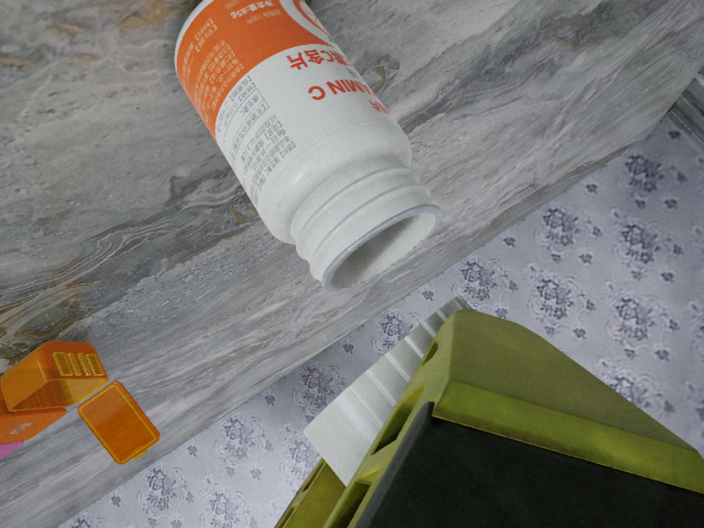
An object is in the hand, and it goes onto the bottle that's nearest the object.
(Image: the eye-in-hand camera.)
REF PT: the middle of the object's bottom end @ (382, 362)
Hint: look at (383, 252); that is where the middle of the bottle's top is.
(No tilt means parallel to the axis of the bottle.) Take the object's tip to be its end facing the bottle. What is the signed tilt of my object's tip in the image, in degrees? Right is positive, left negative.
-8°
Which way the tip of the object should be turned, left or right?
It should be turned to the right.
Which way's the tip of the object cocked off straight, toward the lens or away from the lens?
Toward
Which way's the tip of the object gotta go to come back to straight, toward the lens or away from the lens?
Away
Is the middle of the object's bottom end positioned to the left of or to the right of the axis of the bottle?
Left
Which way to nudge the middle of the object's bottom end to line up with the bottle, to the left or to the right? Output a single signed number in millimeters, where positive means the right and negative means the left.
13.8
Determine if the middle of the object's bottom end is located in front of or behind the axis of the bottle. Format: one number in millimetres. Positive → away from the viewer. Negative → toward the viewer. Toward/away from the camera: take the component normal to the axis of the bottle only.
-18.4
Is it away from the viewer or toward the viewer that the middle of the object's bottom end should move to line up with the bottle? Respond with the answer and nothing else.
Away
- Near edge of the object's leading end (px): (374, 362)
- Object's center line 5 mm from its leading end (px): (399, 382)
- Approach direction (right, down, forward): [-0.52, -0.80, 0.29]
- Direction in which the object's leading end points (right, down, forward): [-0.64, -0.73, 0.22]
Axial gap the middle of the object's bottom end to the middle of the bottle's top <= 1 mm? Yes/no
No
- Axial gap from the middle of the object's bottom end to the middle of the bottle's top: 24.6 mm
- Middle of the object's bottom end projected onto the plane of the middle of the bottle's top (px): (321, 265)
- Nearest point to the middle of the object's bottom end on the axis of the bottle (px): (440, 335)
